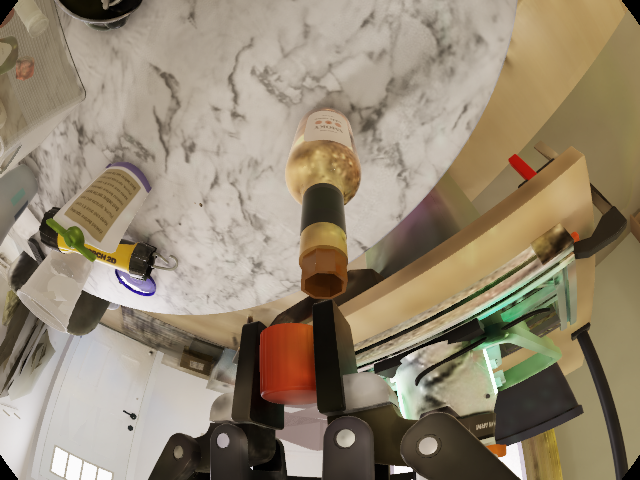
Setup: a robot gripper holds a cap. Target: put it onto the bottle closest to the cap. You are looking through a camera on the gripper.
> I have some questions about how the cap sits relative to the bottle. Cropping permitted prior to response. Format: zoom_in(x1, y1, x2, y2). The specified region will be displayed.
zoom_in(210, 210, 430, 430)
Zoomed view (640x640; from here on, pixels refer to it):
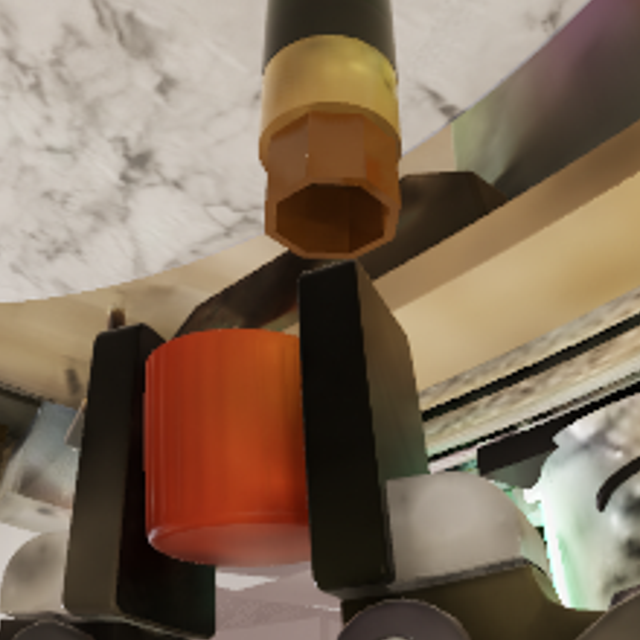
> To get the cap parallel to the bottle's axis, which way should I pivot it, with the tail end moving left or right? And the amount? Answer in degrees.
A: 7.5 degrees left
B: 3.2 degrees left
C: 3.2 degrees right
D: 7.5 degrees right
B
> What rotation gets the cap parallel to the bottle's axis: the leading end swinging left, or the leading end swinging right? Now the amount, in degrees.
Right, 3.2 degrees
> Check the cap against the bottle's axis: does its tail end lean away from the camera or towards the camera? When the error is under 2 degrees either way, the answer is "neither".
neither
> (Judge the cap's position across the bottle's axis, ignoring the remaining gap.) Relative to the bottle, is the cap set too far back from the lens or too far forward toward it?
Too far back from the lens, 3.0 mm.
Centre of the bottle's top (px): x=332, y=220
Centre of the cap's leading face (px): x=244, y=373
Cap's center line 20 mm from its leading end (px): x=244, y=534
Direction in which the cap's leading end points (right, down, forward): [-0.05, -0.67, 0.74]
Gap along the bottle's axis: 21.5 mm
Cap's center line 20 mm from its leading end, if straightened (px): x=233, y=534
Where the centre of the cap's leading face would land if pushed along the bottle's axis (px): x=254, y=231
